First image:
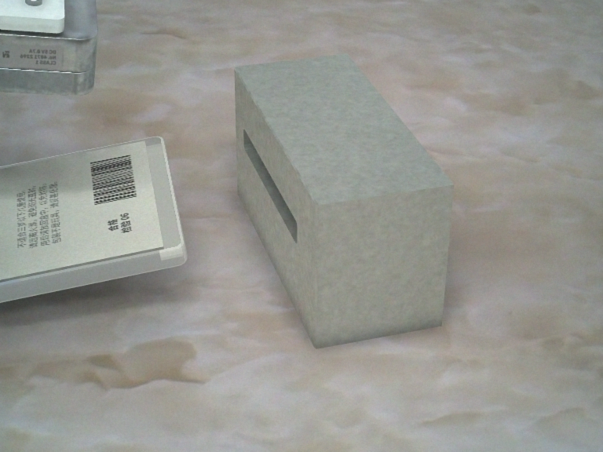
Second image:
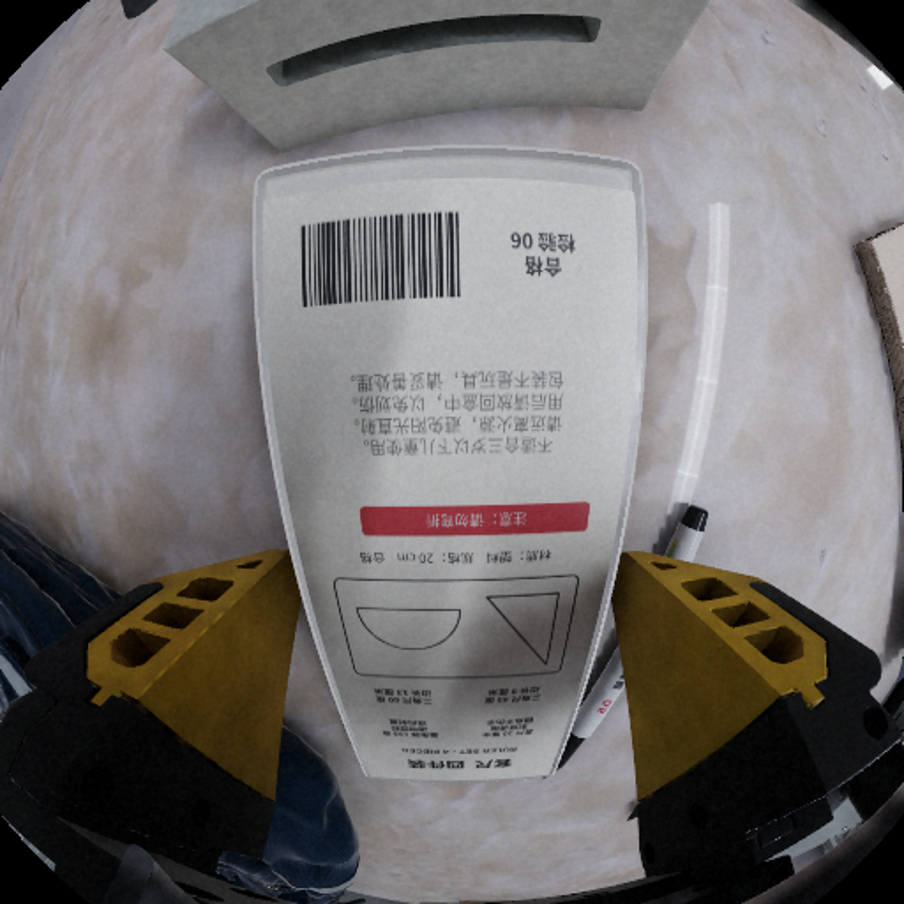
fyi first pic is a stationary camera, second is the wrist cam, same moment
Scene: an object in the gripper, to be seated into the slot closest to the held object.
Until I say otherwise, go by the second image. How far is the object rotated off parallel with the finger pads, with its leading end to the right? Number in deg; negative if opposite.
-1
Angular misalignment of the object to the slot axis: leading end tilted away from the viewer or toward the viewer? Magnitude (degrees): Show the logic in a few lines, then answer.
If it were straight, the object would be seen about 58° from end-on
It's seen about 65° from end-on
Its back end leans 65 - 58 = 7° away from the viewer, so its leading end points toward the viewer
=> toward, 7°
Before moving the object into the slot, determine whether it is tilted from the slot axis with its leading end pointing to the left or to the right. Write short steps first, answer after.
Leading end at (447, 149)
50 mm back along its center line: (452, 391)
If it were straight, that would be at (478, 393)
The difference has a component of 27.2 px to the left
At about 5.23 px/mm, that's 27.2 / 5.23 = 5.2 mm
Its back end leans asin(5.2 / 50) = 6° that way, so its leading end points to the right
=> right
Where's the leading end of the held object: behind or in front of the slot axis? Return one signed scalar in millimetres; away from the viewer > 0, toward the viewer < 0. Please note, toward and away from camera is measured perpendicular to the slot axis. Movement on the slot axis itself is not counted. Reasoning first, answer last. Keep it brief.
The second image: leading end at (447, 149), slot at (430, 35)
The first image: leading end at (176, 195), slot at (268, 182)
Let g be the gap along the axis, d the offset away from the second image's camera, and s the offset to the right in the second image
s ≈ -0.2 mm
In the second image it looks 24.6 mm out along the axis: 0.66 g + 0.75 d = 24.6
In the first image it looks 36.8 mm out along the axis: 0.97 g + 0.12 d - 0.19 s = 36.8
Solving: g = 38.0 mm, d = -0.6 mm
=> -0.6
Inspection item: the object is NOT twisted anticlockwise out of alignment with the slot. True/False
True
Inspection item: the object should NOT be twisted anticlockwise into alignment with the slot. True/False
False
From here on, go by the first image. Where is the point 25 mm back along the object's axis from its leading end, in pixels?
(113, 207)
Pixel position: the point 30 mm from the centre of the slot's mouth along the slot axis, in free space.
(195, 193)
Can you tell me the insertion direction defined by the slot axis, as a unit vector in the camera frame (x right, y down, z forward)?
[0.96, -0.15, 0.25]
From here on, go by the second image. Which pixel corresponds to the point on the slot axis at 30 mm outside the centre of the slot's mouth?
(444, 122)
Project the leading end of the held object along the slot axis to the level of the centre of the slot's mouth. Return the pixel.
(430, 35)
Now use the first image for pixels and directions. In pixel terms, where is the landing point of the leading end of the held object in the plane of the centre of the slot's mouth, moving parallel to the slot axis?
(268, 182)
